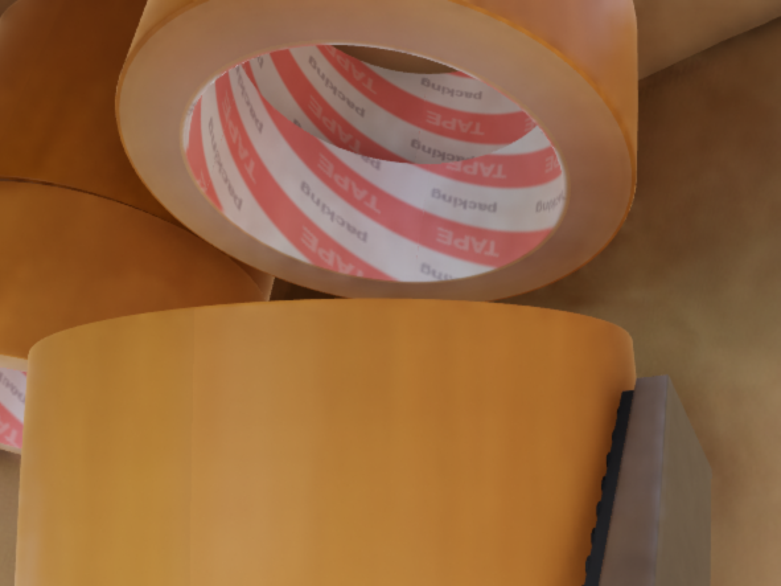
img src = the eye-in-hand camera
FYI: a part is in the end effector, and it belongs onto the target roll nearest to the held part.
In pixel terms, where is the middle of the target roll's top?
[374, 187]
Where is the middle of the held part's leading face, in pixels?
[341, 360]
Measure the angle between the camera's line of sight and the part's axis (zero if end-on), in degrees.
81 degrees
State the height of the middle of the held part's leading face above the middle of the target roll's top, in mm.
39 mm
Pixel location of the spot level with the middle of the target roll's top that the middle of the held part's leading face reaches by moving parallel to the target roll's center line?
[373, 183]
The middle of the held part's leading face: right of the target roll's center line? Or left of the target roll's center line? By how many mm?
0 mm
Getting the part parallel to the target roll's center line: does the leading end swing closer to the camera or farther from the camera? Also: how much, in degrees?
Farther, 14 degrees
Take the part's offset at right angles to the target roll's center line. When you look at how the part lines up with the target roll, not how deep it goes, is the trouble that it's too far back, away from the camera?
No
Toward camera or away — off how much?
1 mm toward the camera.
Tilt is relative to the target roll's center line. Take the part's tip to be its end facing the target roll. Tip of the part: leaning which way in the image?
Left
